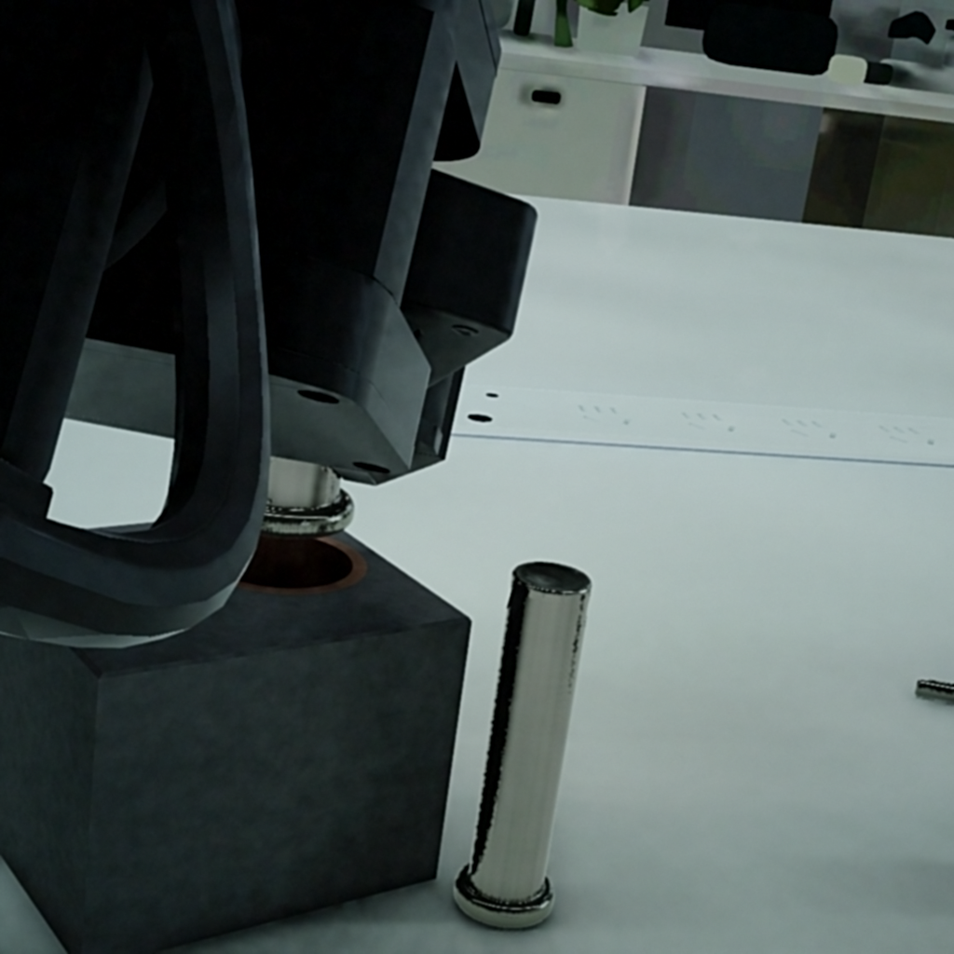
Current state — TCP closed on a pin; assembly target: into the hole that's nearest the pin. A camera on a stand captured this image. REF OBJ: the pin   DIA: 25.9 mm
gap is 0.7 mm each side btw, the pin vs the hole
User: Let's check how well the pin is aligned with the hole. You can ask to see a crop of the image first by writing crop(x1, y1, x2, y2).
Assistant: crop(150, 390, 450, 690)
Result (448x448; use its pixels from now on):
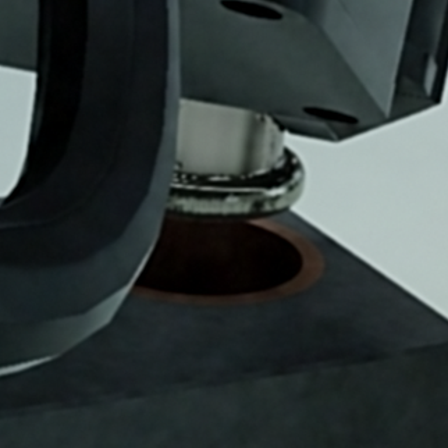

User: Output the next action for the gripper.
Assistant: Move the pin 2.2 mm away from the camera. Then slide it straight in.
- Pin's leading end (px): (196, 188)
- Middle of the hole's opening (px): (191, 251)
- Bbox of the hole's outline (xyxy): [79, 211, 302, 295]
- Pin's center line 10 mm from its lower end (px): (204, 109)
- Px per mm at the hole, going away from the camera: 3.0
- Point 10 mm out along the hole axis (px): (199, 175)
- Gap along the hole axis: 9.1 mm
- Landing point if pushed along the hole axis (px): (189, 258)
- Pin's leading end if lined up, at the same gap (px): (198, 182)
